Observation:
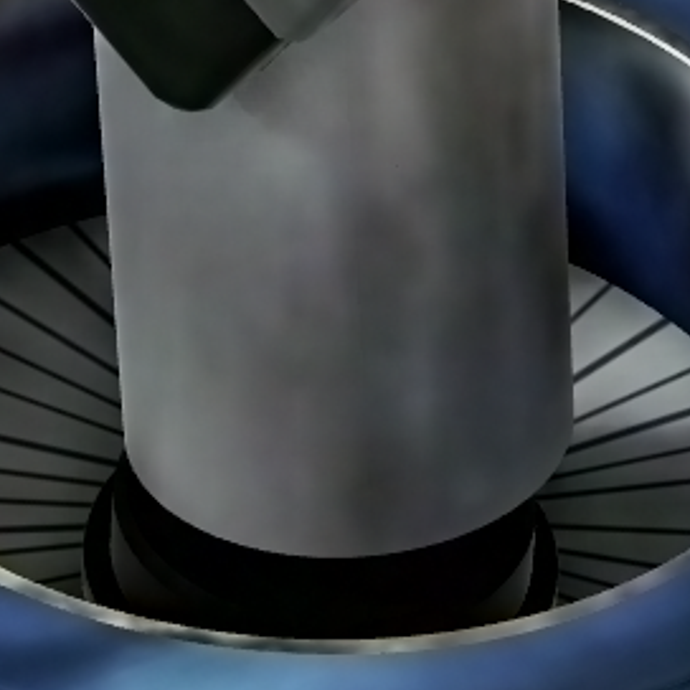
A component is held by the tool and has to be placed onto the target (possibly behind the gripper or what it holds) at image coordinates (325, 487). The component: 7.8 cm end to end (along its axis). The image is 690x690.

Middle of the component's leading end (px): [349, 421]
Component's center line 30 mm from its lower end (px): [328, 64]
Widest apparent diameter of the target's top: 424 px
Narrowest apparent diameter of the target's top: 280 px
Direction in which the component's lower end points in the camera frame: [0.05, 0.80, 0.60]
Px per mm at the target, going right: 14.4
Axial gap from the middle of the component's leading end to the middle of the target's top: 3.2 mm
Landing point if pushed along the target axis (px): [346, 455]
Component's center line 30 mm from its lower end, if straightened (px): [372, 88]
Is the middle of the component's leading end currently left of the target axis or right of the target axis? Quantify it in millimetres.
Right, 1.3 mm
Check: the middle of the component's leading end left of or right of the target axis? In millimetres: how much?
Right, 1.3 mm
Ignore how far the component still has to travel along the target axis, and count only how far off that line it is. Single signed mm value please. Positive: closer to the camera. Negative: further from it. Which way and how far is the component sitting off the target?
-3.5
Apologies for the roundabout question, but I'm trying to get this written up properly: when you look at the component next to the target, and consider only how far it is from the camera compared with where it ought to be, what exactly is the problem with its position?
It's too far from the camera
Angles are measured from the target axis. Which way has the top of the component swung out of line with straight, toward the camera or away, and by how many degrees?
Away from the camera, 5°
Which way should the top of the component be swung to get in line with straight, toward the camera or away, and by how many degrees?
Toward the camera, 5°
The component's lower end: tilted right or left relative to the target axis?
Right
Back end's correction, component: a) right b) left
a
